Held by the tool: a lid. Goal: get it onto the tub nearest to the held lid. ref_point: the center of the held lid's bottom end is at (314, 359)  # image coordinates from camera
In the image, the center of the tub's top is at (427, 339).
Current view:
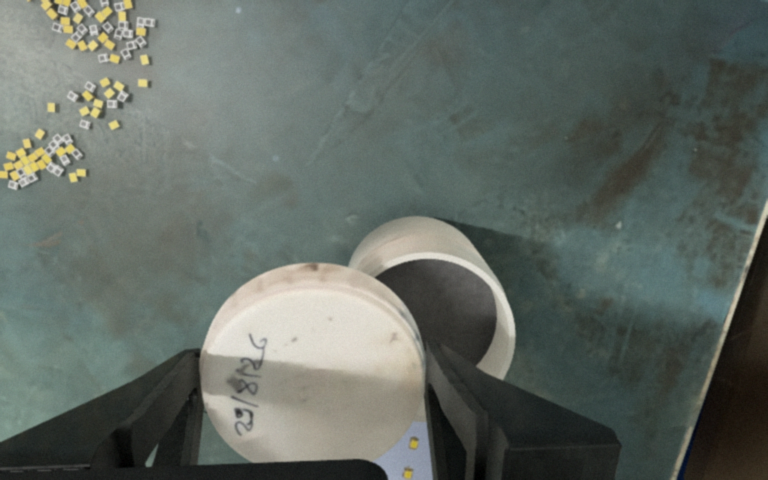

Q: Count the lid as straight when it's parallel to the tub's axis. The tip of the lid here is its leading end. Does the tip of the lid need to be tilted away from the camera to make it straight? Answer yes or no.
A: yes
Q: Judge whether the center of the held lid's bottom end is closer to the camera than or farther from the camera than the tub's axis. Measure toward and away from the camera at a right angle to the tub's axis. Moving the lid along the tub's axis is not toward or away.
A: Farther
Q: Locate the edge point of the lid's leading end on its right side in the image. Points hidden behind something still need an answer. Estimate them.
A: (422, 357)
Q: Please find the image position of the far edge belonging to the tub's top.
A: (424, 422)
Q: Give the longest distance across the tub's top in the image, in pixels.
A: 177 px
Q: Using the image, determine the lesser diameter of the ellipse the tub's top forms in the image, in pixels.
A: 167 px
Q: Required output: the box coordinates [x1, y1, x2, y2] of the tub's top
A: [338, 252, 514, 422]
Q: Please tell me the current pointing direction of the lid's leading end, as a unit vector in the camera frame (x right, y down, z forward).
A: [-0.07, -0.39, 0.92]
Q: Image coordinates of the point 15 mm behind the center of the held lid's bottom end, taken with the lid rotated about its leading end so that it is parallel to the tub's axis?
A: (310, 378)
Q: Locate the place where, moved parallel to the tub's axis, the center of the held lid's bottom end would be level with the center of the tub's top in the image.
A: (316, 350)
